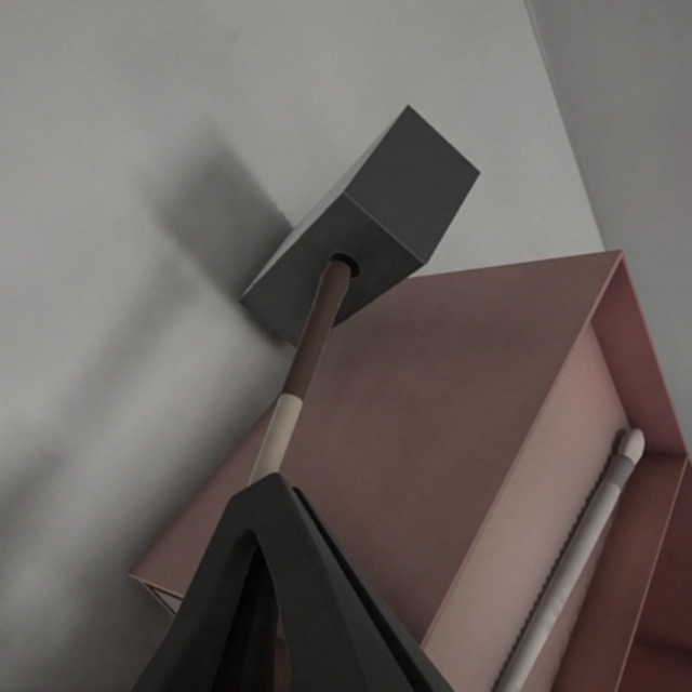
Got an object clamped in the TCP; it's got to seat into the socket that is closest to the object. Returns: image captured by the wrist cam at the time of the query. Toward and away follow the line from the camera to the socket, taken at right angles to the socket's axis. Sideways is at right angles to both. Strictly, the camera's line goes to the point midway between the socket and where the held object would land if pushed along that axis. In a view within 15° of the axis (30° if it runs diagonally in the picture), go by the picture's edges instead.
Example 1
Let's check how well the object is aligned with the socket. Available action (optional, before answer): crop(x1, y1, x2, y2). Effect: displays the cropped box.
crop(230, 210, 390, 370)
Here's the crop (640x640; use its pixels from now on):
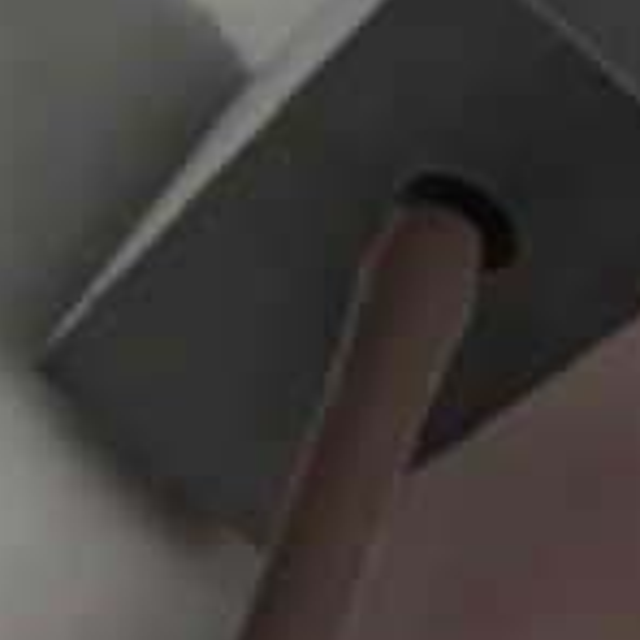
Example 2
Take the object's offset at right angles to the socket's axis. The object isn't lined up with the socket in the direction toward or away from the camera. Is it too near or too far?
Too near
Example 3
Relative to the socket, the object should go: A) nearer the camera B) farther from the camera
B
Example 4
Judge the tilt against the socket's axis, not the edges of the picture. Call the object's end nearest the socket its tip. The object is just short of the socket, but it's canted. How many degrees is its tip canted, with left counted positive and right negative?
+11.2°
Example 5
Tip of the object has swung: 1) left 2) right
1
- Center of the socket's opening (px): (459, 223)
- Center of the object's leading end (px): (436, 235)
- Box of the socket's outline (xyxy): [400, 171, 519, 273]
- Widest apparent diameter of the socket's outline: 136 px
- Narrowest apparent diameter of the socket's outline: 80 px
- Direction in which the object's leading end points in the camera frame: [0.27, -0.80, 0.53]
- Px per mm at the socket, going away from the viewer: 8.0
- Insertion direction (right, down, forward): [0.45, -0.73, 0.51]
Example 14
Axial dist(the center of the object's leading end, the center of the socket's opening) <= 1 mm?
No
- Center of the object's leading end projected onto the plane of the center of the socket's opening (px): (463, 195)
